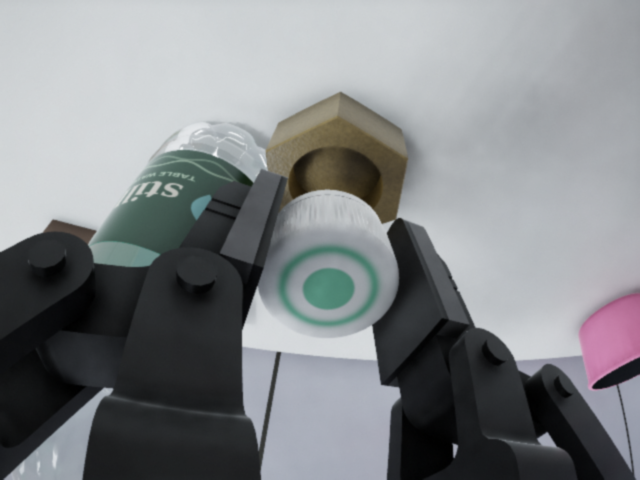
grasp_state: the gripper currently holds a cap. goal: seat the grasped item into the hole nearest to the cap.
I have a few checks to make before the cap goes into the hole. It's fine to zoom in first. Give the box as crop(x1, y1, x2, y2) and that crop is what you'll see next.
crop(90, 0, 460, 370)
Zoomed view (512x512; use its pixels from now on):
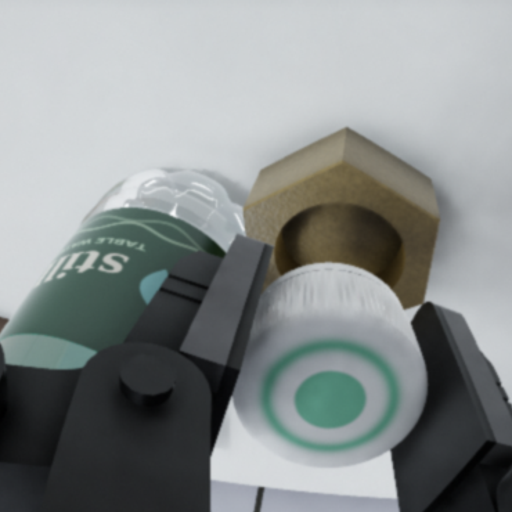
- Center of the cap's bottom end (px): (327, 338)
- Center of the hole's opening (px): (339, 259)
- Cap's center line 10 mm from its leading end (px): (329, 366)
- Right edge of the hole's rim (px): (404, 267)
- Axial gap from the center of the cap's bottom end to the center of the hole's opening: 38 mm
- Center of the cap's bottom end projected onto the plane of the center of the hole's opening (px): (340, 226)
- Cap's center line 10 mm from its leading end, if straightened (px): (322, 381)

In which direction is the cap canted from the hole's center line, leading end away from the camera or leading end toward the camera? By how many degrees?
Away, 20°

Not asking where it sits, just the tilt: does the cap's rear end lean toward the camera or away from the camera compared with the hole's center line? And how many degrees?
Toward, 20°

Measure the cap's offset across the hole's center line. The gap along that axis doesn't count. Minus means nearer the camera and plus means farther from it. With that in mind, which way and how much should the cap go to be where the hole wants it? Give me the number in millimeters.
+10 mm
